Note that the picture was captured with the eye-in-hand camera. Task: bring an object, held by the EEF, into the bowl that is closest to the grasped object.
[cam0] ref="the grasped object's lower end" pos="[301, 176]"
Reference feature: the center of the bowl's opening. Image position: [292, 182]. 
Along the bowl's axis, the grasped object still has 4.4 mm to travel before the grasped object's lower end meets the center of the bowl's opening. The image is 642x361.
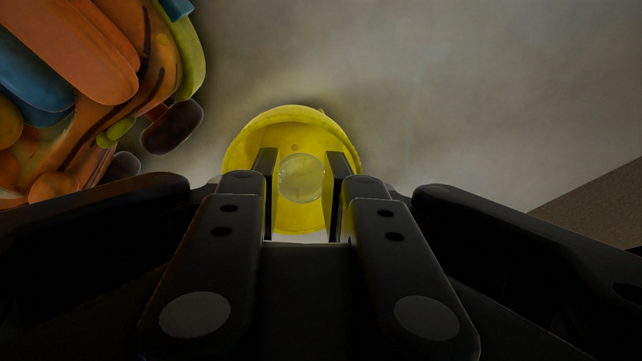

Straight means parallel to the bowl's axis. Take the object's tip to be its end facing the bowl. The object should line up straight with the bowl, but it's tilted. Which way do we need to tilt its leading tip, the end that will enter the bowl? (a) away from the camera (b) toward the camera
b
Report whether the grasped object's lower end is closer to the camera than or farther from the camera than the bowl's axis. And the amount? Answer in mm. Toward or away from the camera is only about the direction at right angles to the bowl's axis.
6 mm closer
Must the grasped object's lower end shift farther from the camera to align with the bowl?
Yes
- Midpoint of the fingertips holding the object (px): [301, 174]
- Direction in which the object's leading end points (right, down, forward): [-0.05, -0.42, 0.91]
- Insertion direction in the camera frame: [-0.04, -0.53, 0.85]
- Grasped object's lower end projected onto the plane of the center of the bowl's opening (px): [301, 170]
